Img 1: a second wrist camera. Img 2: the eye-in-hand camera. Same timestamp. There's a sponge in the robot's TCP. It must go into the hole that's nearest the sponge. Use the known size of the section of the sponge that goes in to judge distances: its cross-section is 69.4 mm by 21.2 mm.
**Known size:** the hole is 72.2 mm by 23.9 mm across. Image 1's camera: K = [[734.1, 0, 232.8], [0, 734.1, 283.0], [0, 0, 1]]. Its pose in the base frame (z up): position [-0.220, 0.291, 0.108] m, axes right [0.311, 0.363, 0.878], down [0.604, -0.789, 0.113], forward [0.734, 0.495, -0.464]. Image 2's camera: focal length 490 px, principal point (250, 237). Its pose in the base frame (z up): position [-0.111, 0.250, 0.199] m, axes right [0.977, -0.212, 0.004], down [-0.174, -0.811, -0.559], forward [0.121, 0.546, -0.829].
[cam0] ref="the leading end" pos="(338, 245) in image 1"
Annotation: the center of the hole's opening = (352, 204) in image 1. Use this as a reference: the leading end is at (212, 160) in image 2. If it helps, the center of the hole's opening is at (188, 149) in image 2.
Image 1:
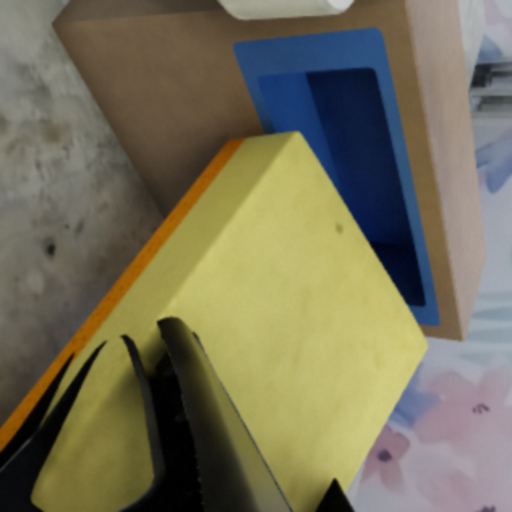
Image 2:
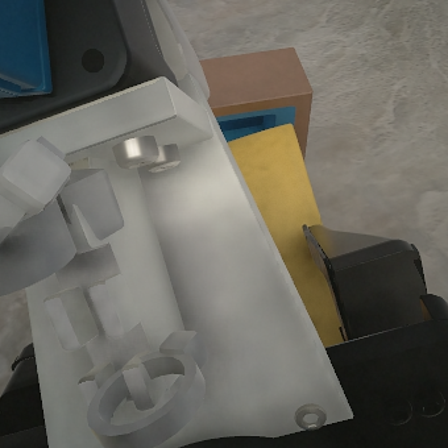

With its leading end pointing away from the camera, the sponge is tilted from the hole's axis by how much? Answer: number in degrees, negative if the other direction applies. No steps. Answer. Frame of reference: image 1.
-7

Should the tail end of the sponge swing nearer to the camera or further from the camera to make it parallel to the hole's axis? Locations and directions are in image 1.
Nearer

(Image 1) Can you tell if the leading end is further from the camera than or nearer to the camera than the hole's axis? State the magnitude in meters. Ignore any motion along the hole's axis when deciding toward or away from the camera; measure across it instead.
Further, 0.009 m

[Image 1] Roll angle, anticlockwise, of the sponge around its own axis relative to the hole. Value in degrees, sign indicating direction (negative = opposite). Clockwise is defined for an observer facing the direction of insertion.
14

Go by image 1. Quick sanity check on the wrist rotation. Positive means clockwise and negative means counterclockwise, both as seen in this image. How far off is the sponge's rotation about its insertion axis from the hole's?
-14°
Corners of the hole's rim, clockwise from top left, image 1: (253, 72), (375, 67), (428, 307), (336, 296)
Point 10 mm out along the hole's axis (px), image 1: (338, 239)
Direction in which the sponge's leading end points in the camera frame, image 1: [0.54, -0.76, 0.36]
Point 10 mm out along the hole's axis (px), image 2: (192, 167)
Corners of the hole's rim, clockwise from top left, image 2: (90, 141), (276, 112), (274, 155), (106, 183)
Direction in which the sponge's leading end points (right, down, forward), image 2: [-0.24, -0.91, 0.34]
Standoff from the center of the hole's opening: 0.005 m
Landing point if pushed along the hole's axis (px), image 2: (210, 151)
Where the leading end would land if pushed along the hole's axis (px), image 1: (344, 229)
